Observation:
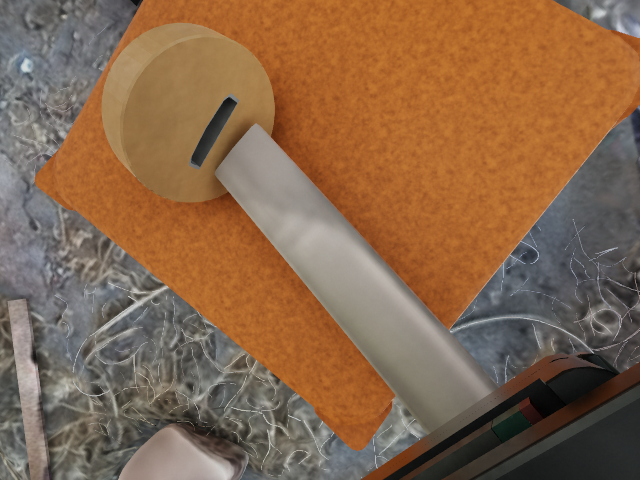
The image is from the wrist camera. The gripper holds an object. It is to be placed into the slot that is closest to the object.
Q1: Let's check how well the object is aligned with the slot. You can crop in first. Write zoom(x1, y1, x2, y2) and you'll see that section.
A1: zoom(60, 20, 400, 360)
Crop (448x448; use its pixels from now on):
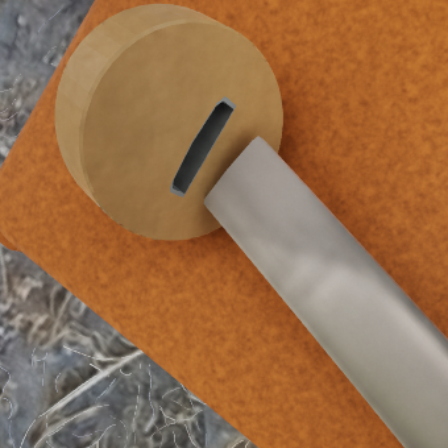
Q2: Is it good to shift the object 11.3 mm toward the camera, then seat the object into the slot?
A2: No. Tilt the object's rear end 12 degrees up in the image and 10 degrees toward the camera, pivoting on its leading end. Then make that move, and push it straight in.
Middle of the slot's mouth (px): (200, 147)
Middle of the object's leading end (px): (231, 171)
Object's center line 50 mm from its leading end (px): (330, 286)
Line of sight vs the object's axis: 56 degrees
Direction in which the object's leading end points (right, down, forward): [-0.64, -0.74, 0.21]
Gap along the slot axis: 3.9 mm
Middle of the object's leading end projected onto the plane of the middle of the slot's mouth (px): (224, 165)
